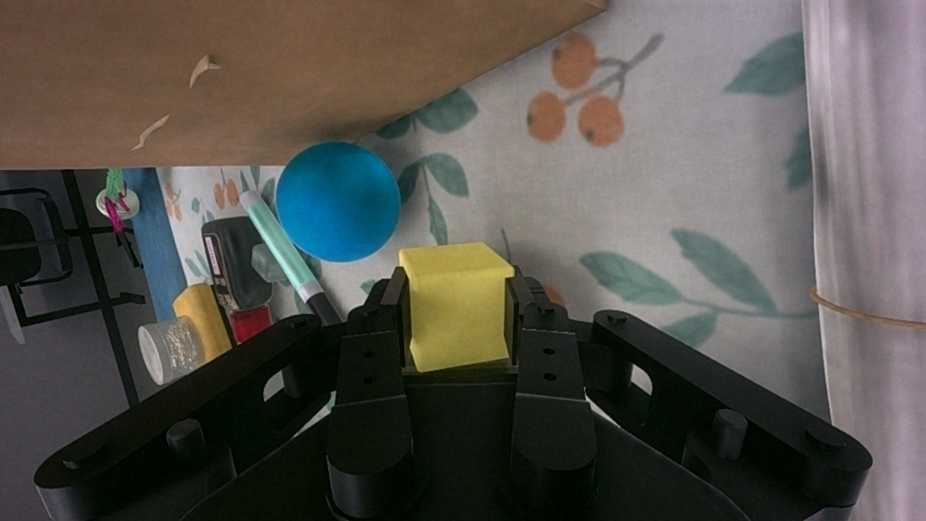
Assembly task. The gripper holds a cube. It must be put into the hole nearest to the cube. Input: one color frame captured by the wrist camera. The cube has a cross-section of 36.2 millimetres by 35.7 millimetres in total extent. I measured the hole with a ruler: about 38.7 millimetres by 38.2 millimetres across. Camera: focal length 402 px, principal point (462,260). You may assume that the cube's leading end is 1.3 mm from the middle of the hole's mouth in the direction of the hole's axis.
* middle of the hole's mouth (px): (454,340)
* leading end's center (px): (454,342)
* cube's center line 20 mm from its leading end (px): (453,296)
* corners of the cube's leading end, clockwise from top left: (402,329), (482,318), (514,358), (417,374)
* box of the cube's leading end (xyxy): [402, 318, 514, 374]
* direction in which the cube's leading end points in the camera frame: [0.01, 0.95, 0.30]
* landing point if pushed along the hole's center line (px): (454,345)
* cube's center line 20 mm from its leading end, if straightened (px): (454,295)
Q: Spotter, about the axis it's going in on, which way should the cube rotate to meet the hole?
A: Clockwise
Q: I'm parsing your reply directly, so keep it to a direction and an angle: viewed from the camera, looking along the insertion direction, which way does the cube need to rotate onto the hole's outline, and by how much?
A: clockwise 12°
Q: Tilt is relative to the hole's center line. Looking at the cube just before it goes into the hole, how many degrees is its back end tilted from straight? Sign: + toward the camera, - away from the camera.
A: +2°
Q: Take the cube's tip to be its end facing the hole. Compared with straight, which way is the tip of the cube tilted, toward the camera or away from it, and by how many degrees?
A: Away from the camera, 2°
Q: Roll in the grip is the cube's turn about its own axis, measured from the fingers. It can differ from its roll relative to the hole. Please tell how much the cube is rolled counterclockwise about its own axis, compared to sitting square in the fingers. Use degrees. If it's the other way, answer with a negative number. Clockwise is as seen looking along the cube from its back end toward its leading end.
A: 15
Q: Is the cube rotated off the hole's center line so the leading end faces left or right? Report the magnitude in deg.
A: 0 deg
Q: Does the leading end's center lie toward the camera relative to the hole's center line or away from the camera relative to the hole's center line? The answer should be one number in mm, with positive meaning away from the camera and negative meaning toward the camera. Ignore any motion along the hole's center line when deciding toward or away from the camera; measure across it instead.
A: -4.6
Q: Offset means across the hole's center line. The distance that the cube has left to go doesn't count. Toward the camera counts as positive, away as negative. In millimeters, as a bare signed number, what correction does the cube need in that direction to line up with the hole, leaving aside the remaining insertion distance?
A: -4.6
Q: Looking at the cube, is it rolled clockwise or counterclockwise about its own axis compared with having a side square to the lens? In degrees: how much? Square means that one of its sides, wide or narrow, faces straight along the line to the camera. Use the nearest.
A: counterclockwise, 15 deg
